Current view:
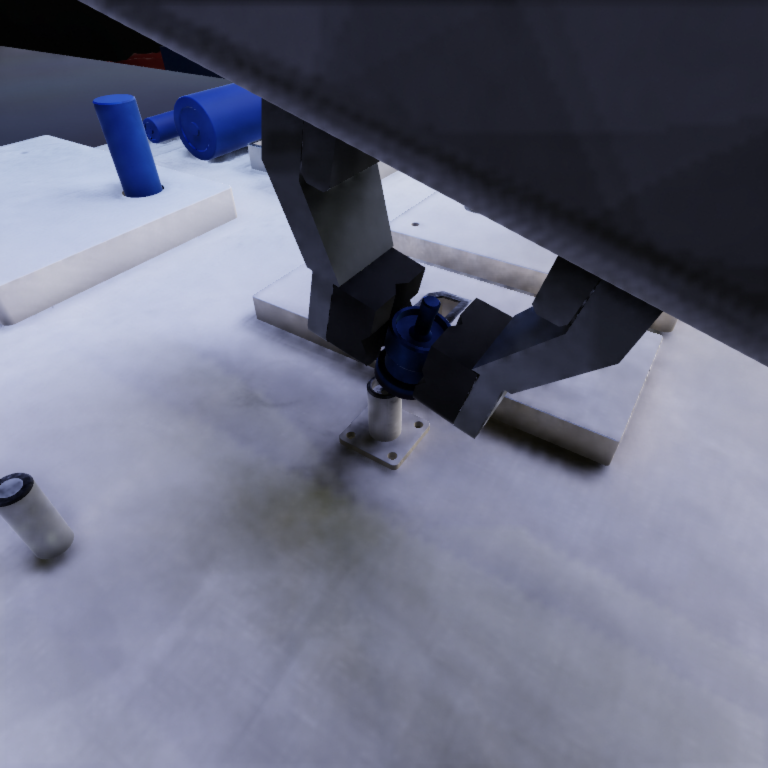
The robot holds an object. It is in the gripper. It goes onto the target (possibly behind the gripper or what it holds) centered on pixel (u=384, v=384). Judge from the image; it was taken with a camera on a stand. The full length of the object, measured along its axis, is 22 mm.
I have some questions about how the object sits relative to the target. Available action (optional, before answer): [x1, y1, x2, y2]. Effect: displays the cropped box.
[310, 250, 550, 490]
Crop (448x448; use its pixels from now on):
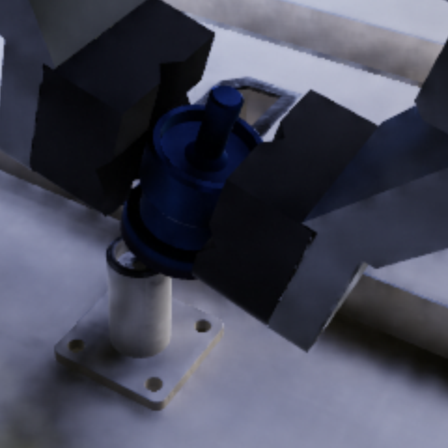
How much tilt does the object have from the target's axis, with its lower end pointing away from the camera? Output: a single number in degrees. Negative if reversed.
+9
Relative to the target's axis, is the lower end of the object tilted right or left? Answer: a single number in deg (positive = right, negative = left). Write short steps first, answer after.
Lower end at (179, 233)
20 mm back along its center line: (222, 108)
If it were straight, that would be at (183, 86)
The difference has a component of 38.9 px right
At about 9.79 px/mm, that's 38.9 / 9.79 = 4.0 mm
Its tail end leans asin(4.0 / 20) = 12° that way, so its lower end points left
Answer: -12
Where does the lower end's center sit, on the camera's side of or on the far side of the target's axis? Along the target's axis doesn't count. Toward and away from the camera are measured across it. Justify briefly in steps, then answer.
Lower end at (179, 233), target at (139, 251)
Gap along the axis ≈ 6.4 mm
Pushed straight on, it lands at (178, 273)
Its miss has a component of 21.3 px towards the camera
Scale that way ≈ 5.44 px/mm
Offset = 21.3 / 5.44 = 3.9 mm
Answer: camera's side
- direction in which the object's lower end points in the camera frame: [-0.19, 0.62, 0.76]
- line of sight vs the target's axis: 48°
